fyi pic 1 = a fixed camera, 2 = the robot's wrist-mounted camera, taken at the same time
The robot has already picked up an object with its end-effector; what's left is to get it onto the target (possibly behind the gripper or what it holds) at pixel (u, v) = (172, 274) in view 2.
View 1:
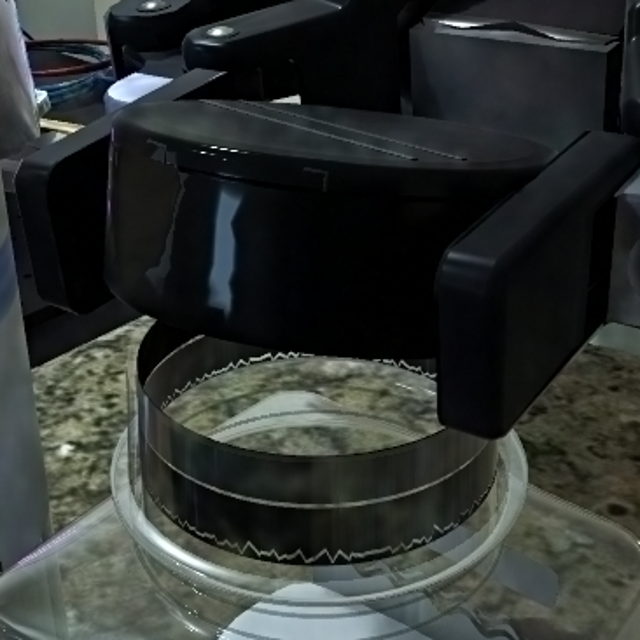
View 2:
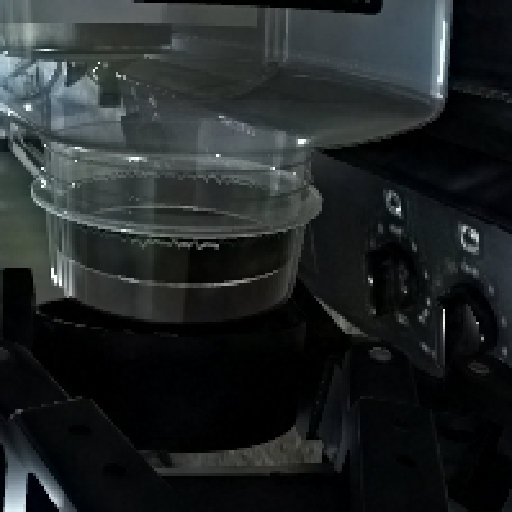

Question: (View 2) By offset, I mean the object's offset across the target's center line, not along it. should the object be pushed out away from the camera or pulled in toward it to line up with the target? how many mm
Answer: pushed out away from the camera, 2 mm
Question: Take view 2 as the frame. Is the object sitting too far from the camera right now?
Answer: No
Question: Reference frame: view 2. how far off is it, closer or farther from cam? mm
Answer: closer, 2 mm
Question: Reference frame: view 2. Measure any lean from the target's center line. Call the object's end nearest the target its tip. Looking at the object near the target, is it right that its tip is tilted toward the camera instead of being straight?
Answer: No
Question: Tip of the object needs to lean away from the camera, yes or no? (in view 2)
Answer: No
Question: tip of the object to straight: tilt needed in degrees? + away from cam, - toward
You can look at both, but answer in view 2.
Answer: -15.3°
